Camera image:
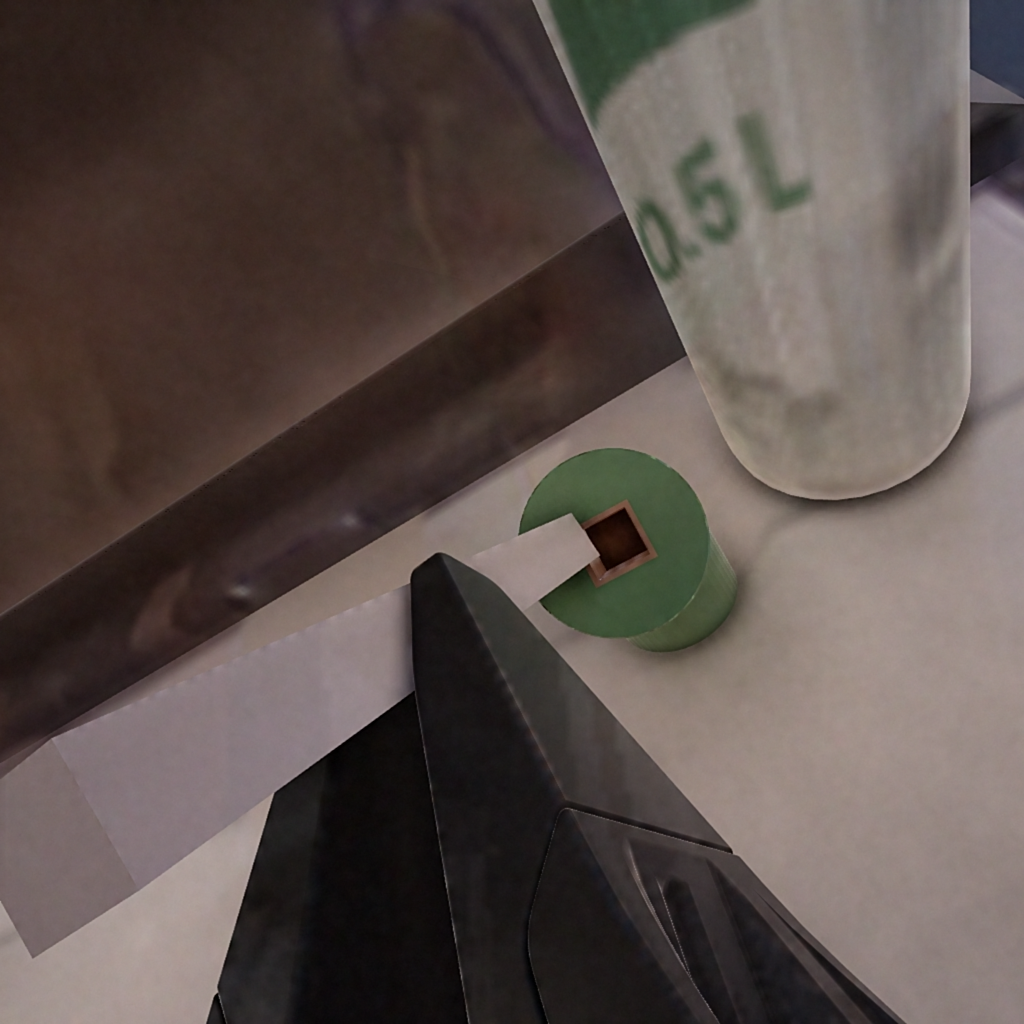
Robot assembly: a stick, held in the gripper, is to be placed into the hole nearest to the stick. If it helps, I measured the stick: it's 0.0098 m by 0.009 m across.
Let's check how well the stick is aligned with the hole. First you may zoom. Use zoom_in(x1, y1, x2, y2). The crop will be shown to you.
zoom_in(380, 410, 690, 720)
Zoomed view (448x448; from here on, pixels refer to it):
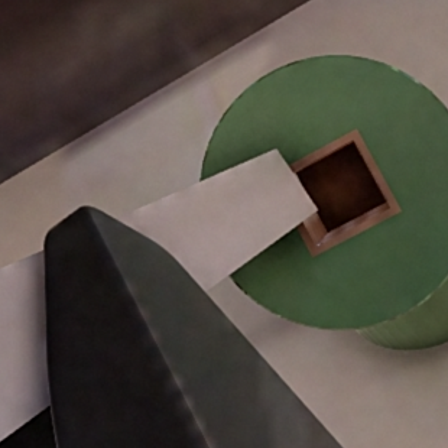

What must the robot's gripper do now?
Tilt the stick's rear end 8 degrees right and 5 degrees toward the top of the picture, pivoting on its leading end. Turn it 6 degrees clockwise, as seen from its rear end. Move the stick 8.3 mm right and 0.8 mm toward the top of the picture. Then guide it straight in.

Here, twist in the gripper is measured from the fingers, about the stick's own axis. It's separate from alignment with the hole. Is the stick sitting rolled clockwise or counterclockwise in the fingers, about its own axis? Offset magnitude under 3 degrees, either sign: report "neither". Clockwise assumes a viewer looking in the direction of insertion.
neither

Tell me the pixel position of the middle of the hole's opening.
[334, 193]

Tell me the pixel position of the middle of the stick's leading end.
[265, 200]

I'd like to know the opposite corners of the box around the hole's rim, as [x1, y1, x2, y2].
[279, 139, 390, 246]

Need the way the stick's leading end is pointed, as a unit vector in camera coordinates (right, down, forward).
[0.33, -0.11, 0.94]

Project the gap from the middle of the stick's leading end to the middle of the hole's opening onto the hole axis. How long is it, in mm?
Hard to tell from nearly end-on: probably 0 to 10 mm. A look from the side would help.

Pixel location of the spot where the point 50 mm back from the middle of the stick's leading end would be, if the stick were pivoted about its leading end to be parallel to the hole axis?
[180, 243]

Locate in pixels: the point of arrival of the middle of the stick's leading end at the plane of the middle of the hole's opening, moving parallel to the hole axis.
[268, 199]
